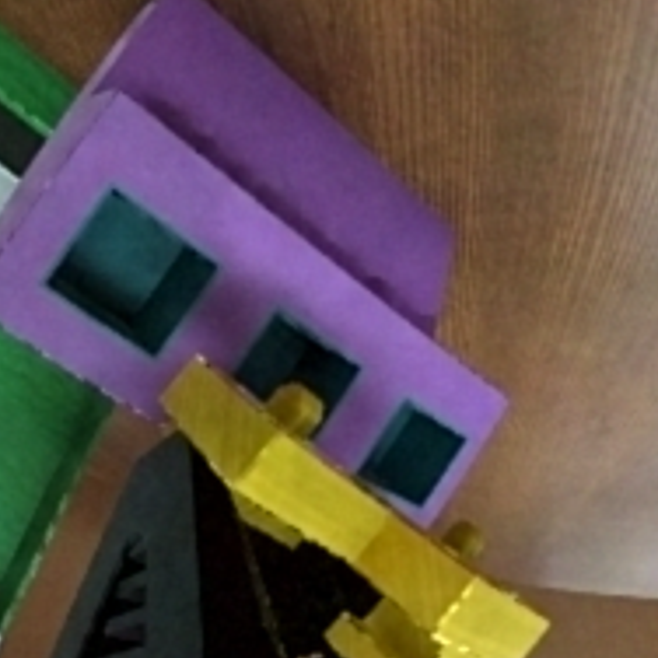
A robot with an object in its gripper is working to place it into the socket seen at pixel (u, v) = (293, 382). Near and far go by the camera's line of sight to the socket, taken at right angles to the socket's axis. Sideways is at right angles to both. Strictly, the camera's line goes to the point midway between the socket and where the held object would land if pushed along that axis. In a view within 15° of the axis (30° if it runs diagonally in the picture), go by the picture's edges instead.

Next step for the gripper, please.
Roll the object 7° counterclockwise, as seen from its tail end. Move the object 12.4 mm up in the image and 5.5 mm away from the camera. Then slide it straight in.
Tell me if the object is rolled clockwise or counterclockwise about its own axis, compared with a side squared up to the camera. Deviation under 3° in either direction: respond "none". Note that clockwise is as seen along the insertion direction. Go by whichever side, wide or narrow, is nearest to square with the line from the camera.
counterclockwise
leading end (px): (225, 428)
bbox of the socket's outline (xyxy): [218, 309, 361, 448]
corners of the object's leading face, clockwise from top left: (216, 366), (286, 422), (233, 484), (159, 432)
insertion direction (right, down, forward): [-0.45, -0.07, 0.89]
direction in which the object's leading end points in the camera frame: [-0.47, -0.08, 0.88]
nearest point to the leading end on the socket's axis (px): (302, 388)
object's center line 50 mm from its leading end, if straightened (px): (423, 623)
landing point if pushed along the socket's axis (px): (218, 420)
